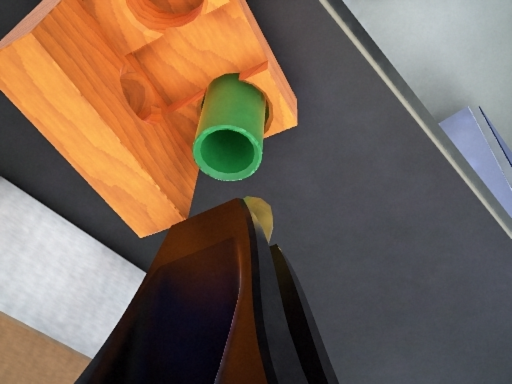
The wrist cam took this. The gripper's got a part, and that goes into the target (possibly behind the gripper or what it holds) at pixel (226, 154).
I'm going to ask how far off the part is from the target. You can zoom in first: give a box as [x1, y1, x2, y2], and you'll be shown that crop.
[150, 70, 350, 270]
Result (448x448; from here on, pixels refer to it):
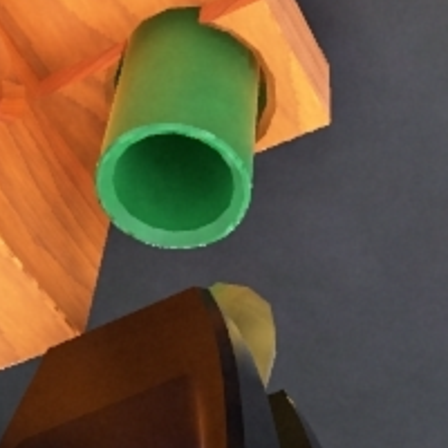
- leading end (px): [235, 307]
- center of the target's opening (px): [172, 190]
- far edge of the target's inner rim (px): [167, 241]
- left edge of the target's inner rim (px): [105, 182]
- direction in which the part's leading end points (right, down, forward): [0.24, -0.72, 0.65]
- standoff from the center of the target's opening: 9 mm
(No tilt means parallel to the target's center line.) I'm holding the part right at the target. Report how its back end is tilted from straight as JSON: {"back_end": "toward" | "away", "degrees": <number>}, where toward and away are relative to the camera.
{"back_end": "away", "degrees": 8}
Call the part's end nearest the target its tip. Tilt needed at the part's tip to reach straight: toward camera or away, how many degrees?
Away, 8°
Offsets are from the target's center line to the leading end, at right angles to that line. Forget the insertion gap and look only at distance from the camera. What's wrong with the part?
Too far from the camera.
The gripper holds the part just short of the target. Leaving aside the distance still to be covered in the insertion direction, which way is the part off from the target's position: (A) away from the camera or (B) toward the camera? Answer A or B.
A
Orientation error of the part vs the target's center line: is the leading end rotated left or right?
right
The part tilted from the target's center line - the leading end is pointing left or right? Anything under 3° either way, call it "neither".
right
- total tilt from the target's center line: 13°
